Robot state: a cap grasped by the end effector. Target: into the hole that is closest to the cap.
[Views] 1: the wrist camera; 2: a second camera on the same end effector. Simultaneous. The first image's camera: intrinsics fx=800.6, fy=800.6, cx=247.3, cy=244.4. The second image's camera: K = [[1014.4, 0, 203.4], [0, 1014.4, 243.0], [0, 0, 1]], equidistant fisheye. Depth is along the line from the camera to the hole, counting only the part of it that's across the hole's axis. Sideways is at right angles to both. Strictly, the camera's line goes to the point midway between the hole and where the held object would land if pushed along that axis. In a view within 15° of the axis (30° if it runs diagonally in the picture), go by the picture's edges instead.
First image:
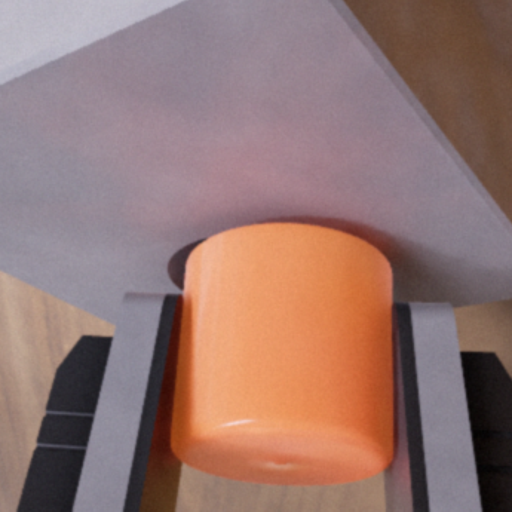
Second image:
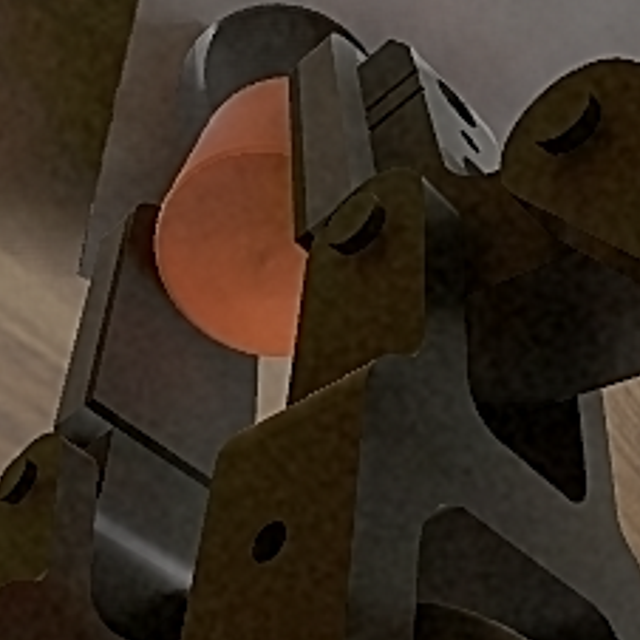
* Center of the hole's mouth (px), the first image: (266, 277)
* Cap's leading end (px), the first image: (288, 274)
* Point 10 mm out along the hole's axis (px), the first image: (262, 344)
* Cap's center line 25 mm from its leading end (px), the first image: (280, 463)
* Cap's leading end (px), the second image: (297, 175)
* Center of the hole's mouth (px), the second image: (279, 109)
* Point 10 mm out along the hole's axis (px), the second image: (264, 132)
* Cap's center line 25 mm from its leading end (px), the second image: (267, 261)
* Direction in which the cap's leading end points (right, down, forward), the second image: [0.22, -0.44, 0.87]
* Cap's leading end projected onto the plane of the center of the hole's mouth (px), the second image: (301, 167)
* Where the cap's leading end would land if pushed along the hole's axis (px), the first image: (289, 254)
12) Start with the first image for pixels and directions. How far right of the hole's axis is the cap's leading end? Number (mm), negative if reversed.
3
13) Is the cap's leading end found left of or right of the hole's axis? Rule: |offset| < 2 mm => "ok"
Right
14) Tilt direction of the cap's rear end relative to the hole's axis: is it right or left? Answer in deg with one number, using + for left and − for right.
0
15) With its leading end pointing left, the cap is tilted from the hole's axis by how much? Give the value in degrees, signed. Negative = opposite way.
0
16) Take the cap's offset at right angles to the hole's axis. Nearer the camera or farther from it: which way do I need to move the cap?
Farther from it.
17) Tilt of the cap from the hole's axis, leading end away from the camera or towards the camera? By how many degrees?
Away, 3 deg
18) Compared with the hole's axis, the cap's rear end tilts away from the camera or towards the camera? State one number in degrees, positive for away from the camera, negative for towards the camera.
-3
